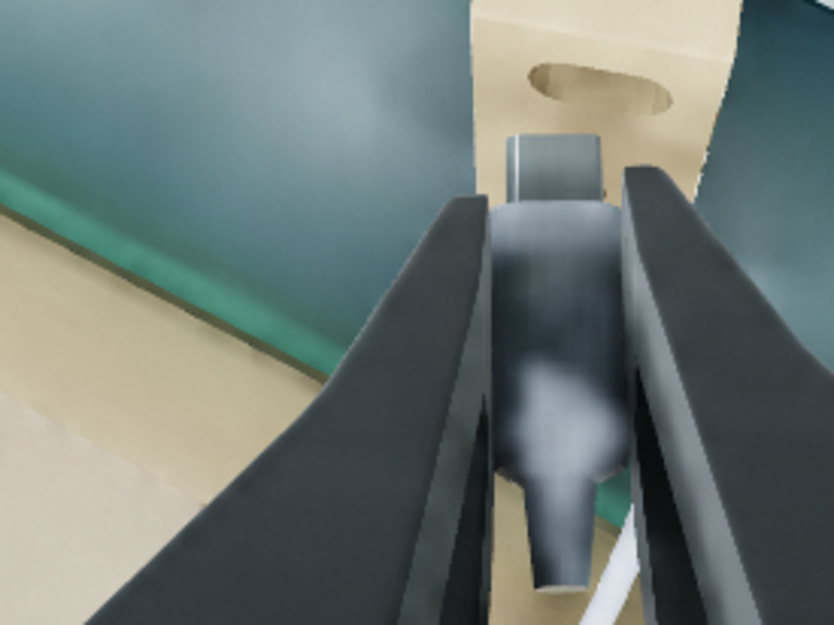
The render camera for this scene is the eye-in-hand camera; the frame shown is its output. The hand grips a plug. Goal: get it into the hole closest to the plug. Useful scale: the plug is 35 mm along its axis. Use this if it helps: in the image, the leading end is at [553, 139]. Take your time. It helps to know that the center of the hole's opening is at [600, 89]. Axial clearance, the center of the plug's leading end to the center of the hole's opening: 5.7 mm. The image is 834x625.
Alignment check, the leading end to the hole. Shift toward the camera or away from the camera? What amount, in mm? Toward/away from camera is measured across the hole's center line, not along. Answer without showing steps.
away, 0.4 mm

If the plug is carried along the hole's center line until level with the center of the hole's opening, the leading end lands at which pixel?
[565, 80]

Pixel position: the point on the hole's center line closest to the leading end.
[588, 148]

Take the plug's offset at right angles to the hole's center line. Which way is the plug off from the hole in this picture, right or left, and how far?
Left, 3.1 mm

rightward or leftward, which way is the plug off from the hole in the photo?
leftward

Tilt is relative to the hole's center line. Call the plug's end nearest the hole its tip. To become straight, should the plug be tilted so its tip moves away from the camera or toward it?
It should be tilted so its tip moves away from the camera.

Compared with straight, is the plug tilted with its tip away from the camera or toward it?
It's tilted with its tip toward the camera.
